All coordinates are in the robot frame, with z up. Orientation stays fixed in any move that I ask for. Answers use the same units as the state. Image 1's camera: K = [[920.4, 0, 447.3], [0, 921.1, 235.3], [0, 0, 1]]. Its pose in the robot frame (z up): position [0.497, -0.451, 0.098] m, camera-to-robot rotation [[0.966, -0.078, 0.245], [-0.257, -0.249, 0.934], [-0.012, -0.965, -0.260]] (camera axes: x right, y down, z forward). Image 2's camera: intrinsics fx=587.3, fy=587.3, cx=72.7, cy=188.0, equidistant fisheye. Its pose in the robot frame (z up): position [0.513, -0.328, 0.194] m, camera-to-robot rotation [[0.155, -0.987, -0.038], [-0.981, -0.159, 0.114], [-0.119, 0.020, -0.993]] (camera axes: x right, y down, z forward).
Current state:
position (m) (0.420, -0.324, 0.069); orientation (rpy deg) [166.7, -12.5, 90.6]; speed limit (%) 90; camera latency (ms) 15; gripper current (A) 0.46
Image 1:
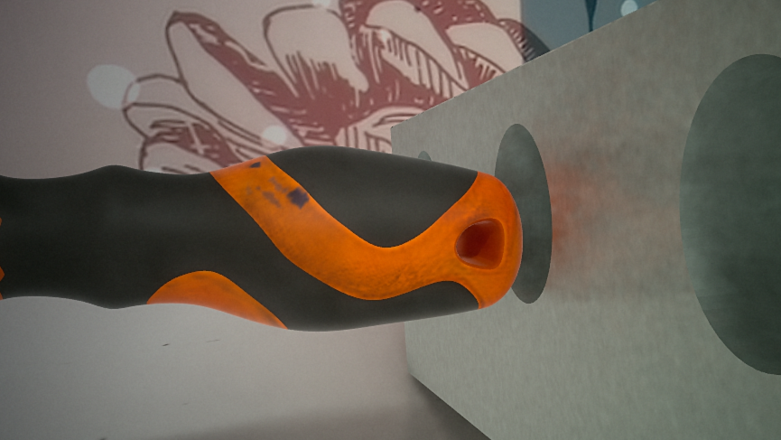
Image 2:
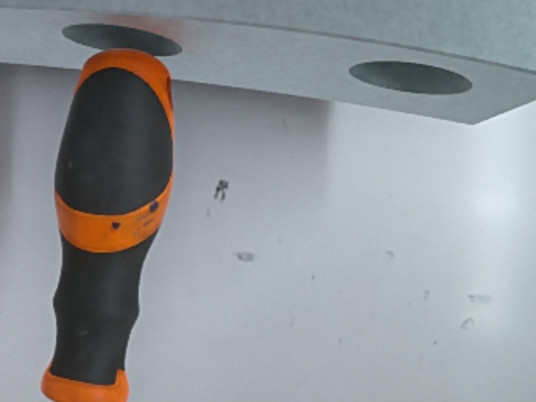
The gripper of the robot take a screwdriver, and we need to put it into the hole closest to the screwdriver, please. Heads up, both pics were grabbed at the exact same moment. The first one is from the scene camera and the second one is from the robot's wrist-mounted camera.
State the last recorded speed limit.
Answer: 90%
